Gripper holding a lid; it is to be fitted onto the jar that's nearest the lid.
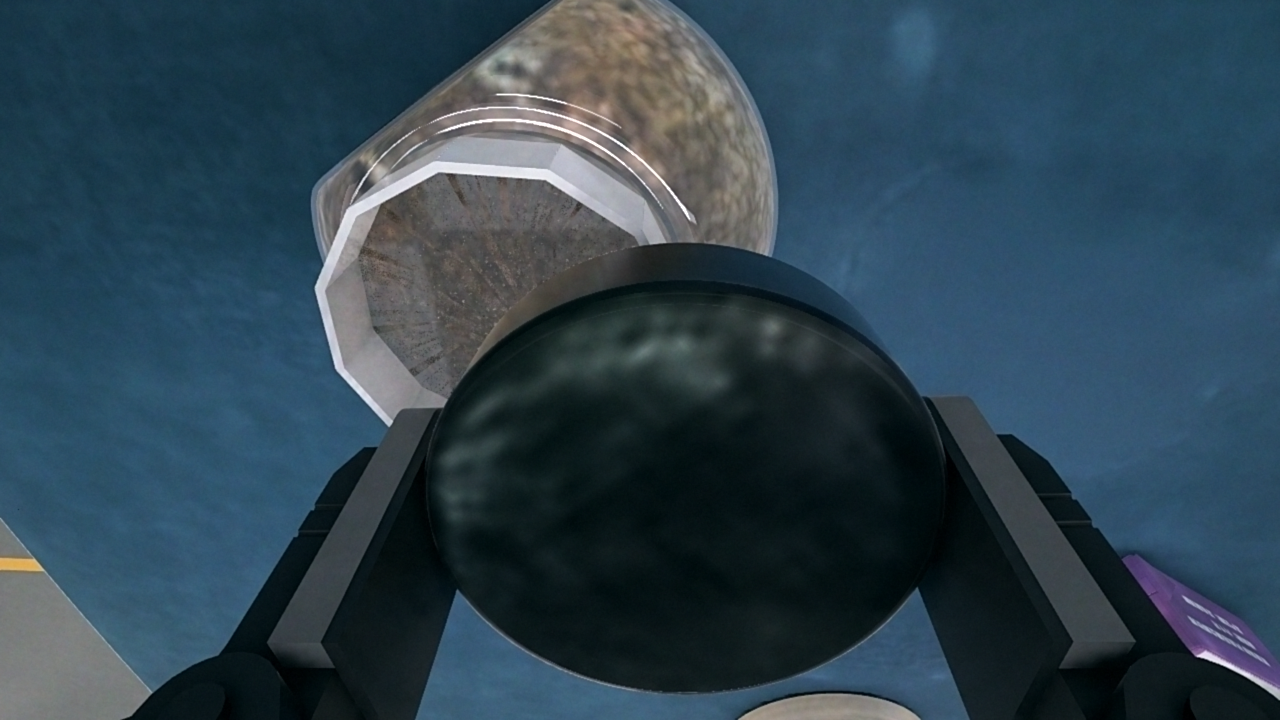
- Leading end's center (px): (678, 457)
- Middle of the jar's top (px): (503, 342)
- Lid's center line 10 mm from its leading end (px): (679, 504)
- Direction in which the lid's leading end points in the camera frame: [0.04, -0.46, 0.89]
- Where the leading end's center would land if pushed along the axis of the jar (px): (677, 395)
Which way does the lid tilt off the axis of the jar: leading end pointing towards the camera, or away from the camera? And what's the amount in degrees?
7° away
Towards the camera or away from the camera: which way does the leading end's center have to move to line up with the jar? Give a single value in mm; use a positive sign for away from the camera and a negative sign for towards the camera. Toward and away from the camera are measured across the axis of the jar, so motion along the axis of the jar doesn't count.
-4.6
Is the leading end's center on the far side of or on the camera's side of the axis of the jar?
Far side
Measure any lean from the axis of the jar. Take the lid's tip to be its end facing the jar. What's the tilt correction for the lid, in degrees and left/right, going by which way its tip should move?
2° left
